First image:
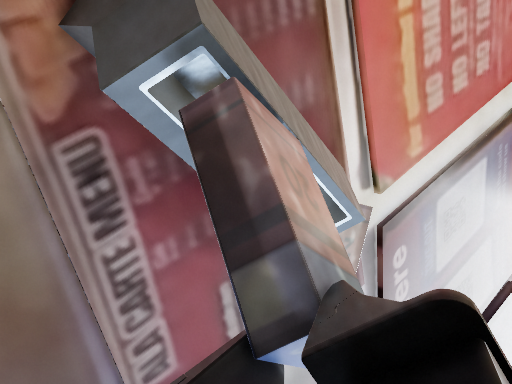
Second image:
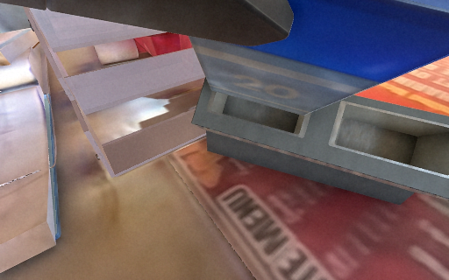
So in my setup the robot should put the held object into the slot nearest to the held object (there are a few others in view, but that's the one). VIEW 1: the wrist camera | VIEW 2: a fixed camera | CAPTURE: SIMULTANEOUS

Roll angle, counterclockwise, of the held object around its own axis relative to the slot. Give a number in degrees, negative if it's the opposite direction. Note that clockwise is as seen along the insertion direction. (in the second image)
1
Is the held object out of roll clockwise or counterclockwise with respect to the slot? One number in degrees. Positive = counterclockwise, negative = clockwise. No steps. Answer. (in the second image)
1
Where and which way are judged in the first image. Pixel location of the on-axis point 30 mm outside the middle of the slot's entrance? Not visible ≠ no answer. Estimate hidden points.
(236, 175)
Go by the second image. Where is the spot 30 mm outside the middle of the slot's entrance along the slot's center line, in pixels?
(256, 87)
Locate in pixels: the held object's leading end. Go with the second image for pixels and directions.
(262, 83)
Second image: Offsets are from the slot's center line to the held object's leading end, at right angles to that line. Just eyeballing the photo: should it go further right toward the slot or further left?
It should go further left.
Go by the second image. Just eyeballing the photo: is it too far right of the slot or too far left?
It's too far right.
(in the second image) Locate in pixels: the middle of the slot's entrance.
(258, 103)
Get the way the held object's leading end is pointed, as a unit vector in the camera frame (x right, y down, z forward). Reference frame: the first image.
[-0.30, -0.83, 0.48]
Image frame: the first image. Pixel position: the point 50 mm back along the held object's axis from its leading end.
(289, 248)
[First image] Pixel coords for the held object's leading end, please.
(244, 127)
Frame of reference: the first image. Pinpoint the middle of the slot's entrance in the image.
(218, 116)
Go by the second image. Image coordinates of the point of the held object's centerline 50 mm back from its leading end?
(284, 37)
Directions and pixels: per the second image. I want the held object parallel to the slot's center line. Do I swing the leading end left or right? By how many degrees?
Right, 8°
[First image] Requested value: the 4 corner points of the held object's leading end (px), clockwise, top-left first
(176, 110), (233, 75), (300, 141), (252, 168)
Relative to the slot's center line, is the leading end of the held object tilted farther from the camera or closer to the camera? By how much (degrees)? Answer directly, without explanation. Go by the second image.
Farther, 4°
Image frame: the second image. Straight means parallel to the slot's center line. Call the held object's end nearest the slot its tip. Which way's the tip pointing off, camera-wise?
Away from the camera.
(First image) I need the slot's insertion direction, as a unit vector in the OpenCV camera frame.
[-0.24, -0.76, 0.61]
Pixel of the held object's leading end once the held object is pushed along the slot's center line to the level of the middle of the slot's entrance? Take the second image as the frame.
(262, 90)
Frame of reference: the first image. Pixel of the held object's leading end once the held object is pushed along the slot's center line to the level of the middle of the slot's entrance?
(236, 105)
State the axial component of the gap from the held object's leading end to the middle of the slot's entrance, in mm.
12.0 mm
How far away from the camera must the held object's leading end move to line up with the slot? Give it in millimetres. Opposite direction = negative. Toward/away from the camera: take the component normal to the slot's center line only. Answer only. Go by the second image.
-7.8
